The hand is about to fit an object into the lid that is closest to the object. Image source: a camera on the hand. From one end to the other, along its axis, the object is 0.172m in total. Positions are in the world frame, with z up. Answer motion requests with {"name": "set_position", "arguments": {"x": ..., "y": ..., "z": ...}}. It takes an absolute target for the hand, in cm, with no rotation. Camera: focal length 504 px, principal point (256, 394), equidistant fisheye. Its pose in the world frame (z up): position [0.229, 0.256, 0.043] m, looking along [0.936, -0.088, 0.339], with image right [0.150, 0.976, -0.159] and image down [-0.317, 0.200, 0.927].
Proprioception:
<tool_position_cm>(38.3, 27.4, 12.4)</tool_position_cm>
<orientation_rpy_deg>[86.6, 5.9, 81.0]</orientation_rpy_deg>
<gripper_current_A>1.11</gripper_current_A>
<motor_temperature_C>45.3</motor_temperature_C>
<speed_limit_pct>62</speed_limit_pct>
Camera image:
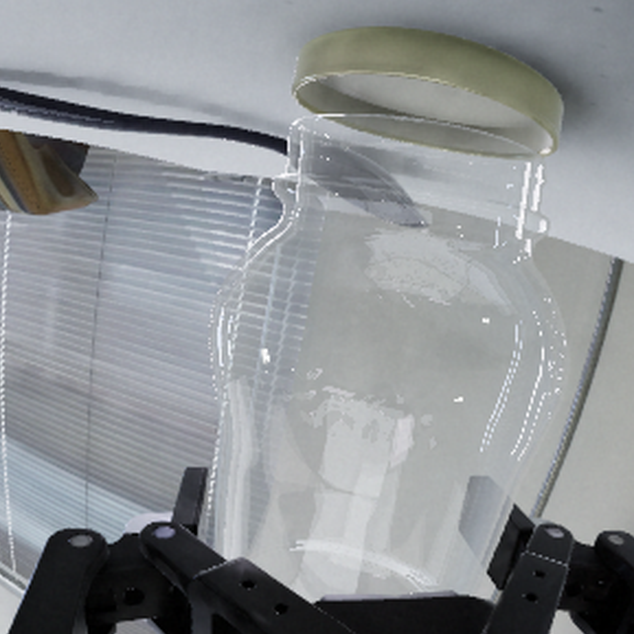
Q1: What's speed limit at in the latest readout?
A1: 62%
